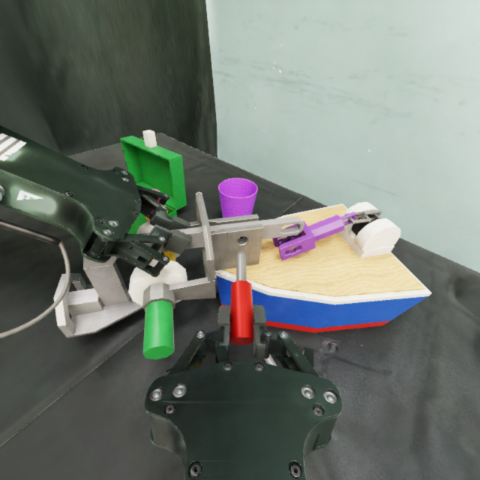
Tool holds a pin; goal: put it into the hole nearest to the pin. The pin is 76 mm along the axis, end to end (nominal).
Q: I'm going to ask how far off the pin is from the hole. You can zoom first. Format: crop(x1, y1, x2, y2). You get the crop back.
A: crop(200, 190, 300, 290)
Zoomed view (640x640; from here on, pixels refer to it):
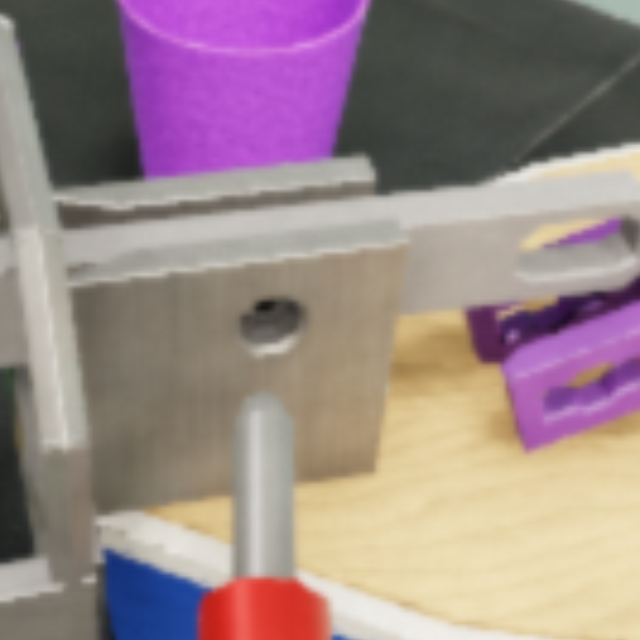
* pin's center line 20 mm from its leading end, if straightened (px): (299, 509)
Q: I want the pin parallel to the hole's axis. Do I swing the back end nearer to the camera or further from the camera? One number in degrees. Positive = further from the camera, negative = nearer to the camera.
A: -2
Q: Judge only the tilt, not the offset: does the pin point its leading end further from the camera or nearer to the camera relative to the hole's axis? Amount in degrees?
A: nearer, 2 deg
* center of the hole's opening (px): (272, 325)
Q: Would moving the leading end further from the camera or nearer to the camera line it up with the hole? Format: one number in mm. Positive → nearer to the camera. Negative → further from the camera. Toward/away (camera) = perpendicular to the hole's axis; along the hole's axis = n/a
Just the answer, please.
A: -4
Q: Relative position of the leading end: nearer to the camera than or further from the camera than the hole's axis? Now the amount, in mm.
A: nearer, 4 mm
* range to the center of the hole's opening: 22.3 cm
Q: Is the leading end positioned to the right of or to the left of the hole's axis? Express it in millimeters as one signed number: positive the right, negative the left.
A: -5
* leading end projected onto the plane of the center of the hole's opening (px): (235, 318)
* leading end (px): (262, 401)
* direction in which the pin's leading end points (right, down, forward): [0.00, -0.75, 0.66]
